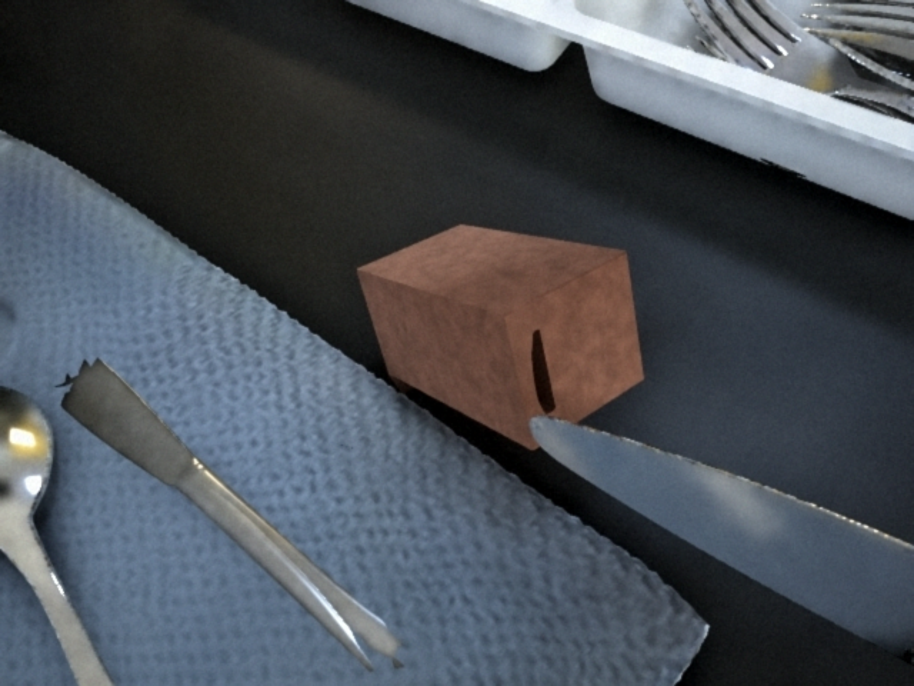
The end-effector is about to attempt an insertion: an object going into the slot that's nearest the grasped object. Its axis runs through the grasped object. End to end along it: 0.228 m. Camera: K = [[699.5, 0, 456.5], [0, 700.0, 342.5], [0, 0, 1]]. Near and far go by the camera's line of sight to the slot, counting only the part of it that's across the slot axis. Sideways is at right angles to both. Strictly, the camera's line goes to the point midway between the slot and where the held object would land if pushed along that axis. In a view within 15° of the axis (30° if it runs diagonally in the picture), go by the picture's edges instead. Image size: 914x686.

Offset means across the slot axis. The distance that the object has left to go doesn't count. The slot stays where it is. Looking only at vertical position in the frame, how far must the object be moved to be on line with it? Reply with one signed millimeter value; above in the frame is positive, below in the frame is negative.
+10 mm
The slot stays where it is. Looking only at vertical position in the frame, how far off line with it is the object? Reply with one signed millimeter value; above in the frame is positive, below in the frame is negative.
-10 mm
